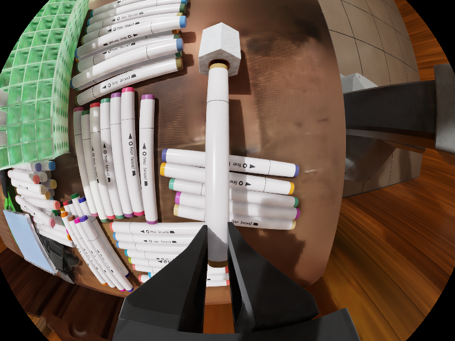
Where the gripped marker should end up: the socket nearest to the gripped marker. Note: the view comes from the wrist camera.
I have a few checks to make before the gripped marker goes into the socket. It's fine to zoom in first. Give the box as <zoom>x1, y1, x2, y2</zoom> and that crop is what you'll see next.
<zoom>160, 30, 260, 130</zoom>
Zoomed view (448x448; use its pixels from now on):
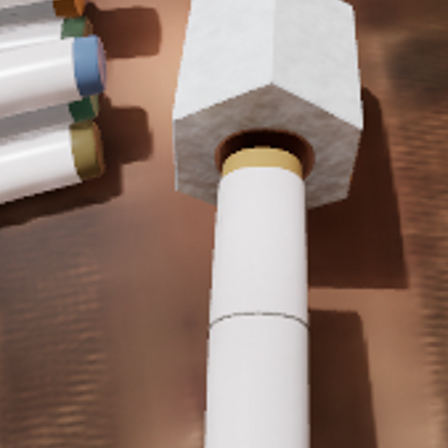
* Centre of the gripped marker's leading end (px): (262, 166)
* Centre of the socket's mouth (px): (264, 159)
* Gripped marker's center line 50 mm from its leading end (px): (257, 410)
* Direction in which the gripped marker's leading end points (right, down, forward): [0.00, -1.00, 0.10]
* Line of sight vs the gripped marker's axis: 49.7°
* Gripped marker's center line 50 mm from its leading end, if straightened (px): (255, 396)
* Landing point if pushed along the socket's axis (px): (263, 146)
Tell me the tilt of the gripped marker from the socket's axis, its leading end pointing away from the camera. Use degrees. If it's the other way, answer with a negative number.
-5.8
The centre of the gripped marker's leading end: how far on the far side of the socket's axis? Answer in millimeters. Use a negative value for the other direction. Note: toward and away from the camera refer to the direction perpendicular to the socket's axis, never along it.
-3.5
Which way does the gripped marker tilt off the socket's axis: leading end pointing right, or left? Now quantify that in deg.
Left, 0.5°
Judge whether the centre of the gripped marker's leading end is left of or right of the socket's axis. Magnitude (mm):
Left, 0.4 mm
